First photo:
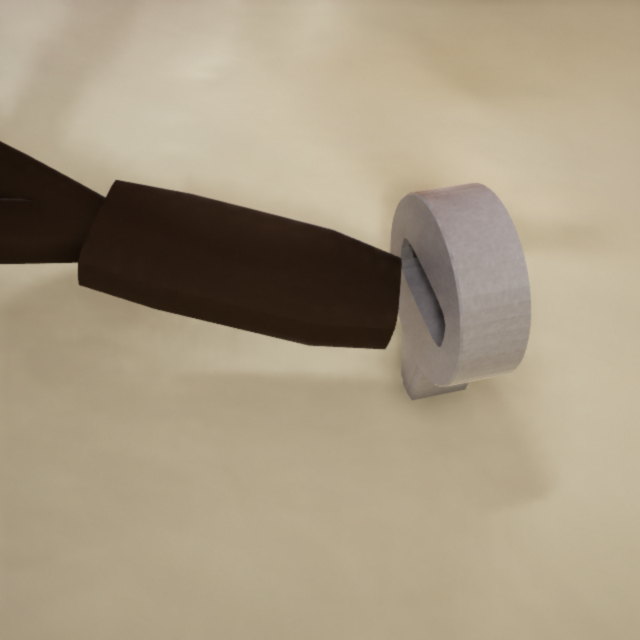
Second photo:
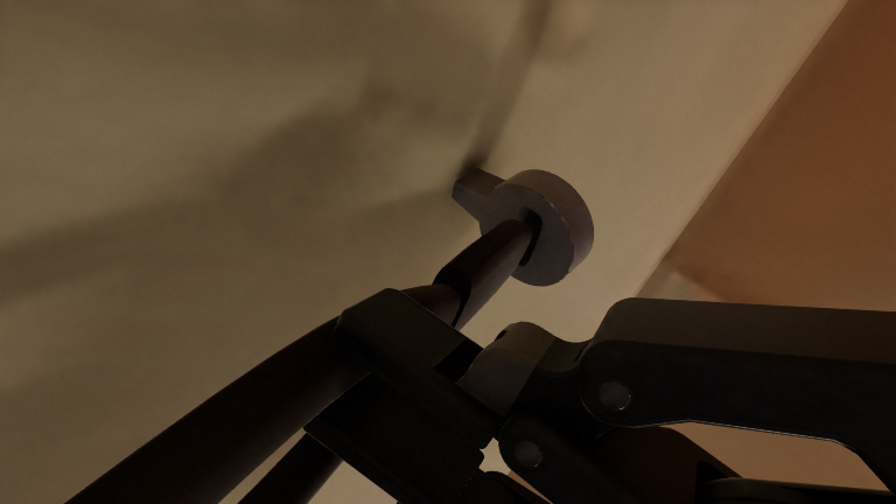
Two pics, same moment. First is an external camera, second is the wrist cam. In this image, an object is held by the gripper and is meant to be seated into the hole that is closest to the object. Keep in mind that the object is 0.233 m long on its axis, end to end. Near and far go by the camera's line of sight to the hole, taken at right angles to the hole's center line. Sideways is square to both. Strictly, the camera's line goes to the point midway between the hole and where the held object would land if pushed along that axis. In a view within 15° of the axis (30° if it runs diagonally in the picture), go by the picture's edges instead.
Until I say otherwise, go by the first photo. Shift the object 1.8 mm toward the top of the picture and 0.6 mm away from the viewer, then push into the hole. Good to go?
No. Tilt the object's back end 22 degrees toward the bottom of the picture and 4 degrees toward the viewer, pivoting on its leading end. Then make that move, and guide it straight in.
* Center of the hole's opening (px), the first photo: (421,290)
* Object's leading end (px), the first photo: (394,302)
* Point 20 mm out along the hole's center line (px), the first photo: (352,303)
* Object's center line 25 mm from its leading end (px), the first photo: (305,282)
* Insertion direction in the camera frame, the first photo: [0.97, -0.17, 0.18]
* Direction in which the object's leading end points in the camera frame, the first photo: [0.97, 0.21, 0.10]
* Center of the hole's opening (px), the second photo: (523,237)
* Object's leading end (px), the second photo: (510,247)
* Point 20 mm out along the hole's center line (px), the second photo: (497,257)
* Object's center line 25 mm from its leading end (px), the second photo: (492,264)
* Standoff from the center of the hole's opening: 8.4 mm
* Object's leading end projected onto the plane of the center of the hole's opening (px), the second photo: (521,239)
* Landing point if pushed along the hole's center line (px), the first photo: (423,297)
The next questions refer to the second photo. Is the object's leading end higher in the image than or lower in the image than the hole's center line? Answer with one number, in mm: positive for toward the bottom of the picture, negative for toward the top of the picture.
0.1
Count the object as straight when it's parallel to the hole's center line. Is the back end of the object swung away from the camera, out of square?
No
